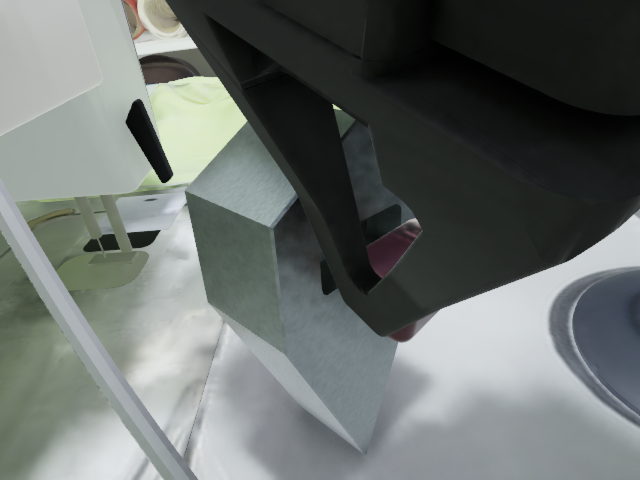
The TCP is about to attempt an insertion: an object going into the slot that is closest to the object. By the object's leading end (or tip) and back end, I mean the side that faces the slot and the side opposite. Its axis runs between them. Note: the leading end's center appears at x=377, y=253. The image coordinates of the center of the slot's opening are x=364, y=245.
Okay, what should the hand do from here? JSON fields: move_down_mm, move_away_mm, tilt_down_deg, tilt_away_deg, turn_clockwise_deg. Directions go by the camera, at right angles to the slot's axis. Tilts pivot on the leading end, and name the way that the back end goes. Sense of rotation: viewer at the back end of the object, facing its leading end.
{"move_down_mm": -0.7, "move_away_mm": -2.1, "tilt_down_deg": -7, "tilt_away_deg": -7, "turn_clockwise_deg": 0}
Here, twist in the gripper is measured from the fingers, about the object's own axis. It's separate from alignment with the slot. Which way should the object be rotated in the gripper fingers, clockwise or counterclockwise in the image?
Counterclockwise
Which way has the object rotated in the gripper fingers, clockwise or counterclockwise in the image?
Clockwise
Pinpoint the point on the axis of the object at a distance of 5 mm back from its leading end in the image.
x=392, y=262
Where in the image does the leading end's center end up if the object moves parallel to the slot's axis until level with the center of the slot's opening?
x=367, y=249
